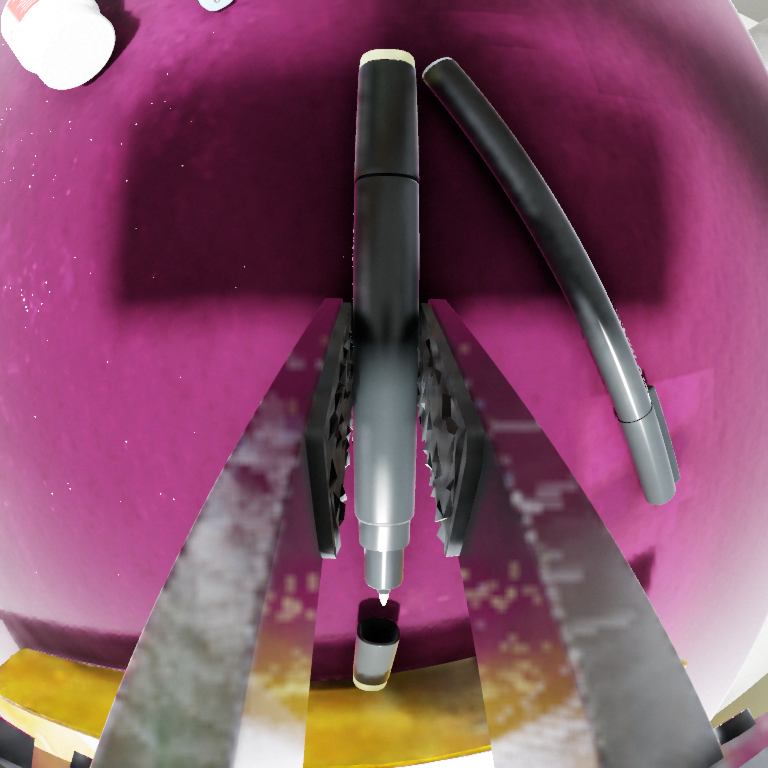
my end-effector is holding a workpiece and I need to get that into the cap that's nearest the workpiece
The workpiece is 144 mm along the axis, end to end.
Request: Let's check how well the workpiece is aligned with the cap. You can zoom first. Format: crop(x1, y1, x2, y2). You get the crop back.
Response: crop(290, 530, 500, 740)
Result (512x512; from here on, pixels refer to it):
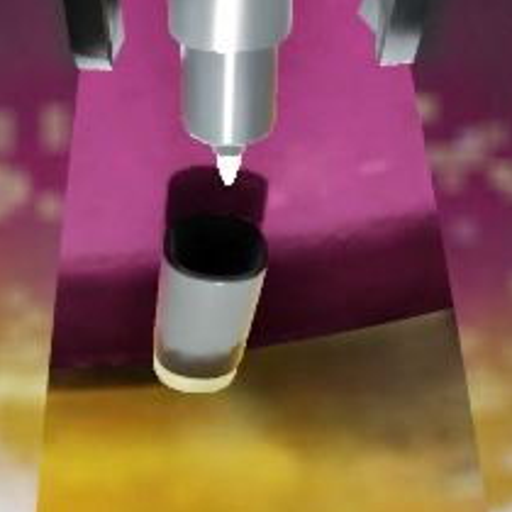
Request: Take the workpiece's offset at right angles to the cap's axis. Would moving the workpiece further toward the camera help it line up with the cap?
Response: No
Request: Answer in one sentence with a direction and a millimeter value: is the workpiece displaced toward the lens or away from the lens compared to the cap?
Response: It is displaced 6.8 mm toward the lens.
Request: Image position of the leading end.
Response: (228, 180)
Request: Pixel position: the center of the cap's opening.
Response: (216, 243)
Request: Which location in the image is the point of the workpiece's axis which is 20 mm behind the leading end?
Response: (229, 36)
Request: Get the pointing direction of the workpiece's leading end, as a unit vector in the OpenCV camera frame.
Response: [-0.01, 0.99, 0.13]
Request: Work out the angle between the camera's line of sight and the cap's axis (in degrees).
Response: 45.2°
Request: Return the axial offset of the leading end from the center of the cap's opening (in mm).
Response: 17.4 mm
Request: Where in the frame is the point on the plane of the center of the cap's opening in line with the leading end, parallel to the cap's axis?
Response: (210, 279)
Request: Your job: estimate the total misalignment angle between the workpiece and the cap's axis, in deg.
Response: 6.9°
